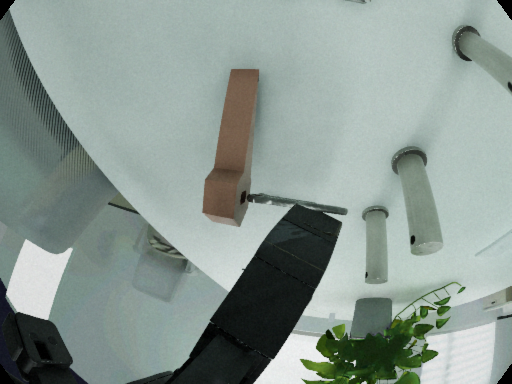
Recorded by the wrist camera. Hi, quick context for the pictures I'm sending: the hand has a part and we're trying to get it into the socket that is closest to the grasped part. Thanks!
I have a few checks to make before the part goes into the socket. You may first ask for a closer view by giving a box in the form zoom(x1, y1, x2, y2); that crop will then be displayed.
zoom(200, 160, 300, 260)
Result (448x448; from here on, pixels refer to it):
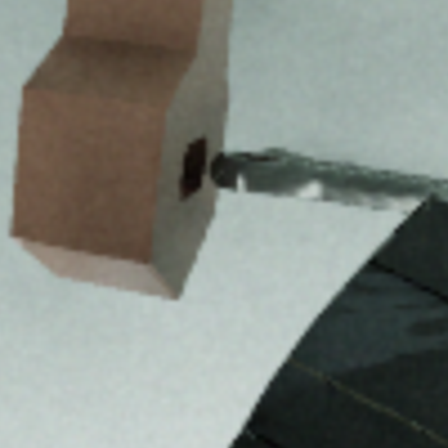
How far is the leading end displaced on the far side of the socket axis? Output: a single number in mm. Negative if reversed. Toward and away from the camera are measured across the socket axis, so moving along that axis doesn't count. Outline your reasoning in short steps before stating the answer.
Leading end at [210, 166], socket at [194, 167]
Gap along the axis ≈ 1.1 mm
Pushed straight in, it lands at [201, 165]
Its miss has a component of 6.7 px away from the camera
Scale that way ≈ 2.06 px/mm
Offset = 6.7 / 2.06 = 3.3 mm
Answer: 3.3
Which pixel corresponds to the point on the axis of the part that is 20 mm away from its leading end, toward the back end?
[378, 192]
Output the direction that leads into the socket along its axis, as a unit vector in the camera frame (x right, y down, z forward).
[-0.97, -0.15, 0.19]
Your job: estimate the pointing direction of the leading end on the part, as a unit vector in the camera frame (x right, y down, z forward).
[-0.97, -0.14, 0.18]
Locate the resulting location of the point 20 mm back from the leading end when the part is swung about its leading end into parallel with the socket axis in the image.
[377, 193]
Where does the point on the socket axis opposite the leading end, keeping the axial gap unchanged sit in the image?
[203, 168]
